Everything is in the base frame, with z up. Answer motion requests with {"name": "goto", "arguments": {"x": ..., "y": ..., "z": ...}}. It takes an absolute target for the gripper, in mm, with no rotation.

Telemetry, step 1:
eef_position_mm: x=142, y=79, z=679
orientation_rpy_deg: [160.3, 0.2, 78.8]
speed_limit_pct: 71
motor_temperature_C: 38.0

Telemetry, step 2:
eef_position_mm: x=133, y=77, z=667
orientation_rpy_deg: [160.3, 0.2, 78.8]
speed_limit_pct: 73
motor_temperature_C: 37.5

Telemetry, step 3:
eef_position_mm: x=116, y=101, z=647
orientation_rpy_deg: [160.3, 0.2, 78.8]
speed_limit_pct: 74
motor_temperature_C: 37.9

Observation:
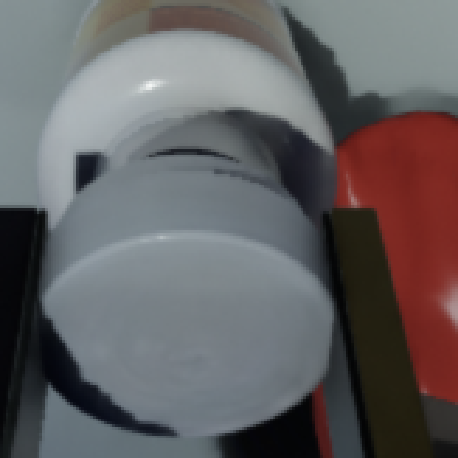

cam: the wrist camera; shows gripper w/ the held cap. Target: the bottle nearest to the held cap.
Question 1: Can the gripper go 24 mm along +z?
{"name": "goto", "arguments": {"x": 116, "y": 101, "z": 671}}
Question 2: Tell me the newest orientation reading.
[160.3, 0.2, 78.8]
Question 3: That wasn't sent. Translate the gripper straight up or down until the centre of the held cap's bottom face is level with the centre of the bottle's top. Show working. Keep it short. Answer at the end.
Now at x=116, y=101, z=647
Move by x=0, y=0, z=-16
x: 116 + 0 = 116
y: 101 + 0 = 101
z: 647 - 16 = 631
Answer: {"name": "goto", "arguments": {"x": 116, "y": 101, "z": 631}}
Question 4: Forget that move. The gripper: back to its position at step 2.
{"name": "goto", "arguments": {"x": 133, "y": 77, "z": 667}}
